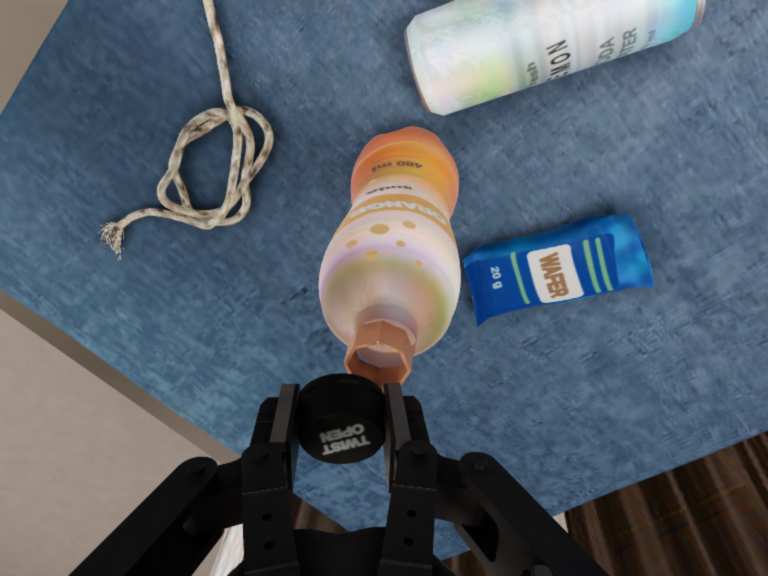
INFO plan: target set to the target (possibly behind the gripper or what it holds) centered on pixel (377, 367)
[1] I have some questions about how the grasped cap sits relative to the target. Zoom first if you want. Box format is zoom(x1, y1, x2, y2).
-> zoom(260, 310, 450, 500)
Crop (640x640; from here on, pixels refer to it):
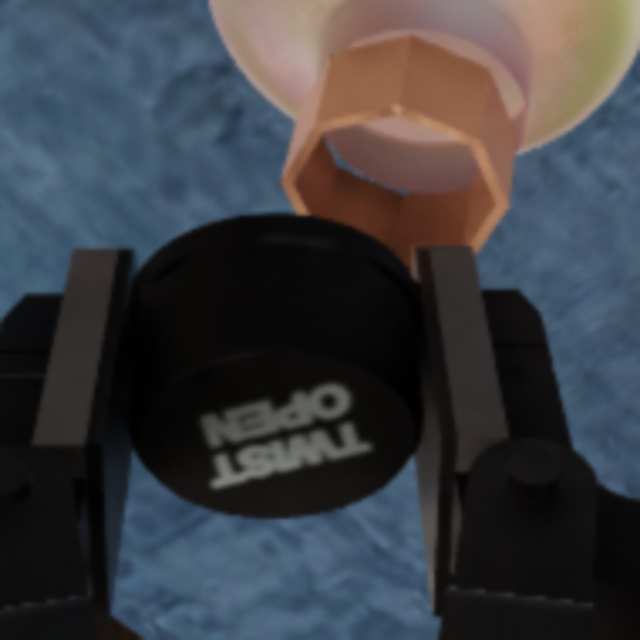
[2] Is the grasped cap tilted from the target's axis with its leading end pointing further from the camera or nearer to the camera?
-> nearer
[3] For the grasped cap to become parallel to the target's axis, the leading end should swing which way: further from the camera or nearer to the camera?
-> further
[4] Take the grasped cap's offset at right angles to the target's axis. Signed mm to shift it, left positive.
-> -10.9 mm
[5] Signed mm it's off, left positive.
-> 10.9 mm
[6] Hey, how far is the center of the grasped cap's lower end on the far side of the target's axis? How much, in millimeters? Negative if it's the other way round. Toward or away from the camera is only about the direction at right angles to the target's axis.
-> 3.5
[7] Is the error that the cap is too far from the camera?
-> Yes
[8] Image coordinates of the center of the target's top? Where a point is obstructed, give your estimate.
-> [394, 195]
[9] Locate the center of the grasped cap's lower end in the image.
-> [273, 311]
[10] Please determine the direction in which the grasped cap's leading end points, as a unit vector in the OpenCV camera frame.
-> [-0.06, -0.63, 0.77]
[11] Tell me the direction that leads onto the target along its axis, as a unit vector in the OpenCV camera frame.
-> [0.11, -0.55, 0.83]
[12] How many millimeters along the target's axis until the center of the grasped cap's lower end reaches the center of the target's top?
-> 19.1 mm
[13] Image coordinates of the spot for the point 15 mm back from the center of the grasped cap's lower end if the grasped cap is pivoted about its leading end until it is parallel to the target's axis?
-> [249, 414]
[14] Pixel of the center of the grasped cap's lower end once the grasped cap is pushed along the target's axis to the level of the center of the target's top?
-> [301, 197]
